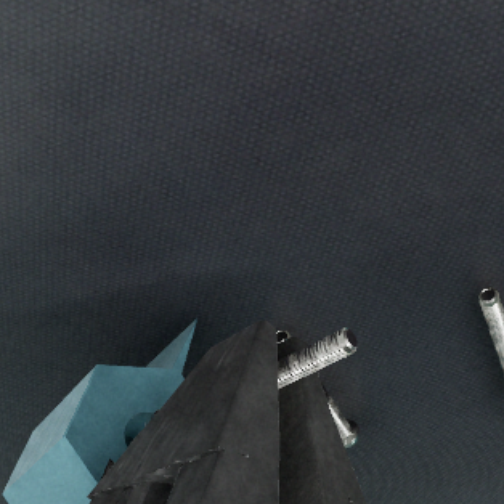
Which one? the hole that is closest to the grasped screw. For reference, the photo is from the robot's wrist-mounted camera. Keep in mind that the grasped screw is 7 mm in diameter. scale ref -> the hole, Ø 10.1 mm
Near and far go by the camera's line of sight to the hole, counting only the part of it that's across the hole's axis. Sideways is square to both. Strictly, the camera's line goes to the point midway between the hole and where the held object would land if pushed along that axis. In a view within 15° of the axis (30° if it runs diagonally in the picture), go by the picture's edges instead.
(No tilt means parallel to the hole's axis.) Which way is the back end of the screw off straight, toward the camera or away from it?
Away from the camera, by 12°.
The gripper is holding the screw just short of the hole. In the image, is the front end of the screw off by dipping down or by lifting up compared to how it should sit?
up
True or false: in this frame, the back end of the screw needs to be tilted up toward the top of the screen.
True
